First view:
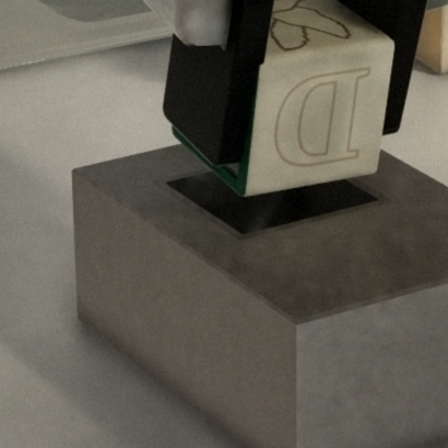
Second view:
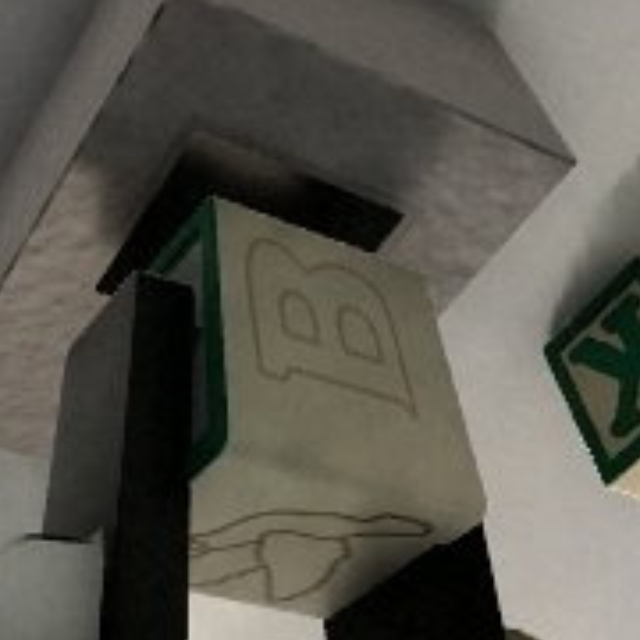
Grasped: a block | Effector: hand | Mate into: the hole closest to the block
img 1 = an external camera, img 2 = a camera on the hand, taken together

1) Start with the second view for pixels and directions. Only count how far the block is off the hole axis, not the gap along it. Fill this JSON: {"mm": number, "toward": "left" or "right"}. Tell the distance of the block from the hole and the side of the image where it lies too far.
{"mm": 0.7, "toward": "right"}
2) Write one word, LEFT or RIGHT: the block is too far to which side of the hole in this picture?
RIGHT
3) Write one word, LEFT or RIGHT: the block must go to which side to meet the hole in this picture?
LEFT
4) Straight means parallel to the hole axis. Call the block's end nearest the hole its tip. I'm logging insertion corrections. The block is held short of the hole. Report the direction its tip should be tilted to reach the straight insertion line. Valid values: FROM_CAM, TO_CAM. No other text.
FROM_CAM
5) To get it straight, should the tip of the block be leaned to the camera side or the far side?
Lean it 7° to the far side.
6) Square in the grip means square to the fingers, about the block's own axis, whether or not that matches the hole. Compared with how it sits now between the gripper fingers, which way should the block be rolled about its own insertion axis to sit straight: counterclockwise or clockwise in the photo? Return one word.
counterclockwise
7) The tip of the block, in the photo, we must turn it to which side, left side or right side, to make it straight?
left
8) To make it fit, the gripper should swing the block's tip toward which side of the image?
Left
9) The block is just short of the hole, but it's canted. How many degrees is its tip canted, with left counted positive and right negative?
-2°
